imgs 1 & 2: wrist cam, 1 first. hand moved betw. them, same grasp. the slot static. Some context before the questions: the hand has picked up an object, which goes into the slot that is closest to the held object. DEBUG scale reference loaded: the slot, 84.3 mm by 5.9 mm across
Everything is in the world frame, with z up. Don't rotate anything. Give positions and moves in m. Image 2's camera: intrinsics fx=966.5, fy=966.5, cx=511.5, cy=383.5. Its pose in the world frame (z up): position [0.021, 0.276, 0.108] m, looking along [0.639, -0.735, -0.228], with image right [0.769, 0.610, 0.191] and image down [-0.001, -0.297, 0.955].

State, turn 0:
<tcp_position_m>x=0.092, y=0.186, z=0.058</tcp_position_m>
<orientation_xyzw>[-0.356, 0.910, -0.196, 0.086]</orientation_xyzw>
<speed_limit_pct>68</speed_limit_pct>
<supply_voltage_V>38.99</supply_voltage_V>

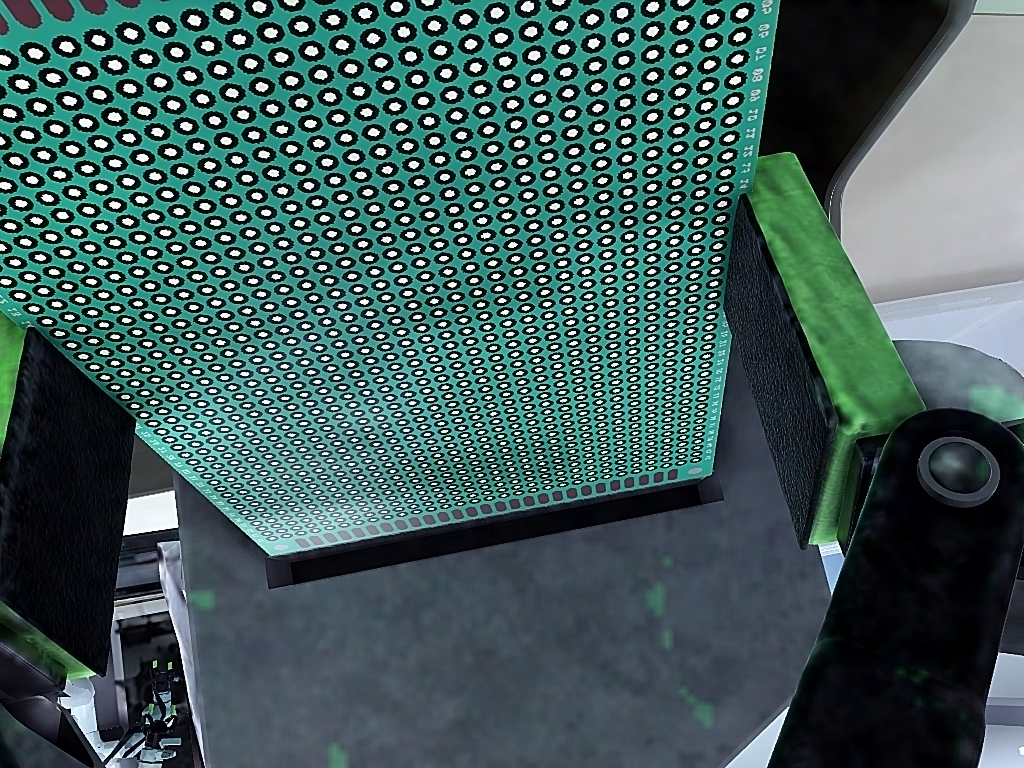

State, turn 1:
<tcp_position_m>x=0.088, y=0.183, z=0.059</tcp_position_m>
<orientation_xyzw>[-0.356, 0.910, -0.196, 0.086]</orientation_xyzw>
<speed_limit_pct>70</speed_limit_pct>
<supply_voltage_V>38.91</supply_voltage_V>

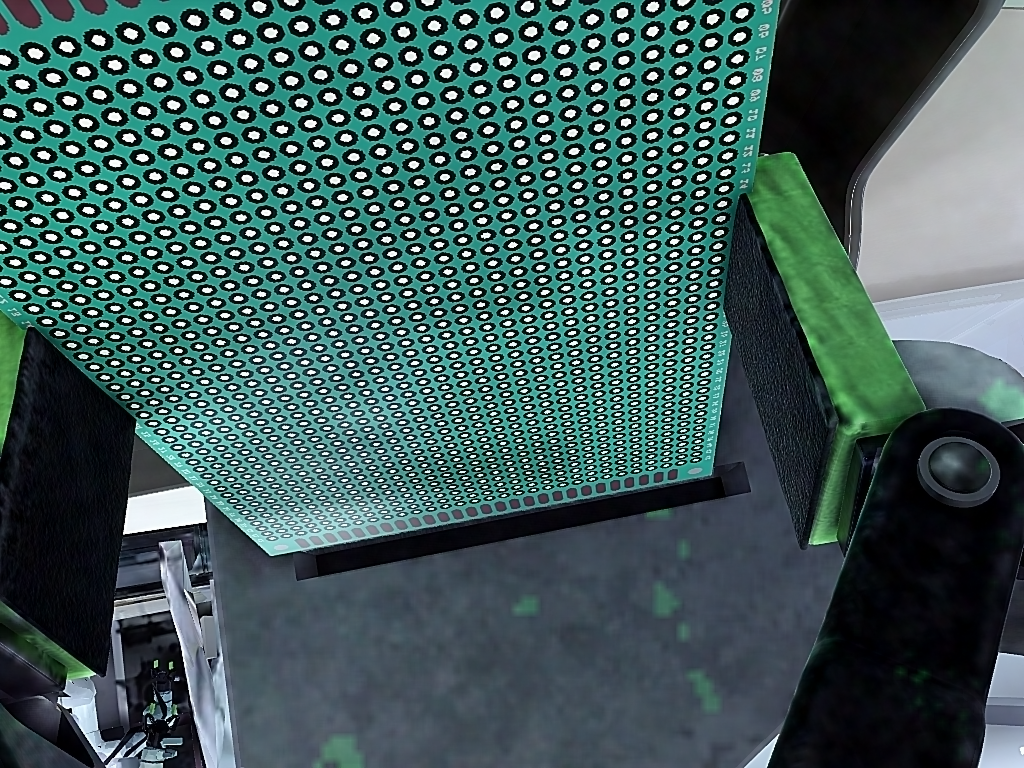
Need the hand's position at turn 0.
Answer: x=0.092, y=0.186, z=0.058

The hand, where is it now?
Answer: x=0.088, y=0.183, z=0.059
